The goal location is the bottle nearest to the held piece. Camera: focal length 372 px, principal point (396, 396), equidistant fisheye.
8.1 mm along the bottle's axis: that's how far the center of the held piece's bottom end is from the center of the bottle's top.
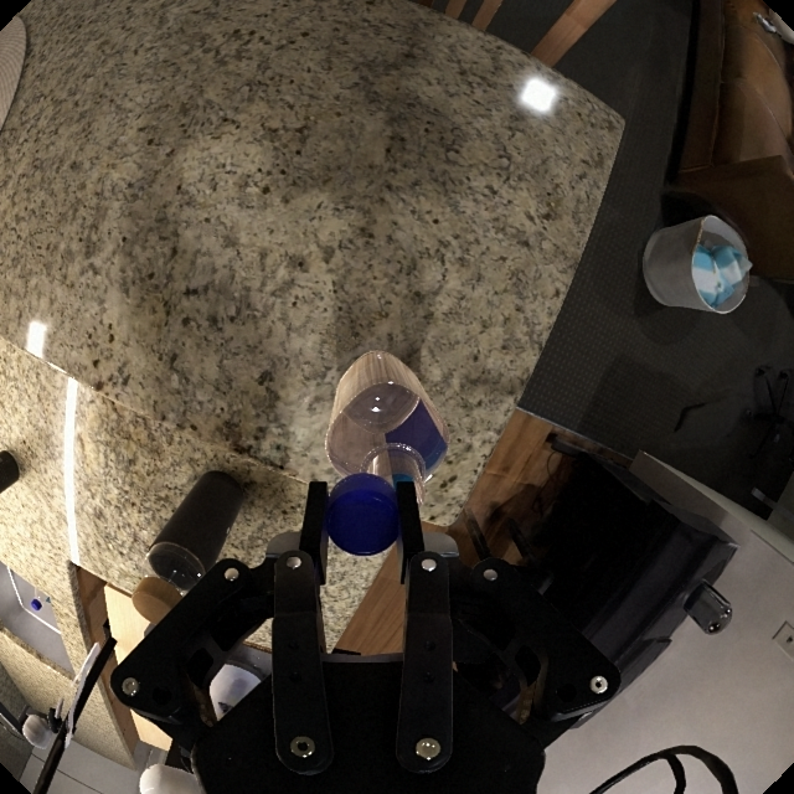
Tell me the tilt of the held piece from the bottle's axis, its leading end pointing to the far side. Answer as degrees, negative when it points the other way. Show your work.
Leading end at (363, 505)
10 mm back along its center line: (363, 516)
If it were straight, that would be at (364, 519)
The difference has a component of 3.0 px to the near side
At about 2.04 px/mm, that's 3.0 / 2.04 = 1.5 mm
Its tail end leans asin(1.5 / 10) = 9° that way, so its leading end points to the far side
Answer: 9
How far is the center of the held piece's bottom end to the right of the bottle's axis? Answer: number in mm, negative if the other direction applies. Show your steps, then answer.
Leading end at (363, 505), bottle at (397, 495)
Gap along the axis ≈ 8.1 mm
Pushed straight on, it lands at (363, 495)
Its miss has a component of 33.7 px left
Scale that way ≈ 2.27 px/mm
Offset = 33.7 / 2.27 = 14.8 mm
Answer: -14.8
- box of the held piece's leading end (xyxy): [328, 472, 398, 536]
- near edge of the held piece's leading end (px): (359, 472)
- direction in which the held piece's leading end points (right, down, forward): [-0.08, -0.14, 0.99]
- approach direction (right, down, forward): [-0.10, -0.28, 0.95]
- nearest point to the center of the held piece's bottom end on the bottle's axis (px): (398, 505)
